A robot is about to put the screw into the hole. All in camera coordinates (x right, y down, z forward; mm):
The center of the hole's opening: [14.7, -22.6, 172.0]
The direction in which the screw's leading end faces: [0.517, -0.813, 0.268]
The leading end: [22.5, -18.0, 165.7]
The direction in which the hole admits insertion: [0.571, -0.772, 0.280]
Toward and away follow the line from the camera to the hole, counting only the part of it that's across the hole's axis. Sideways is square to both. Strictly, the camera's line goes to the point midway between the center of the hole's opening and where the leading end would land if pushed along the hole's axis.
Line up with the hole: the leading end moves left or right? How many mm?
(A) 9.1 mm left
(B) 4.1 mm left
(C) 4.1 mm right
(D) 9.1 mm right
A
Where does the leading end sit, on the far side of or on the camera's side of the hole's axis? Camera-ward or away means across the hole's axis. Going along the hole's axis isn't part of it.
camera's side
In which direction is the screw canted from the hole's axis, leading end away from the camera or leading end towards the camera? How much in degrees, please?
towards, 0.8 degrees
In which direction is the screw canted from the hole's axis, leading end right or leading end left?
left
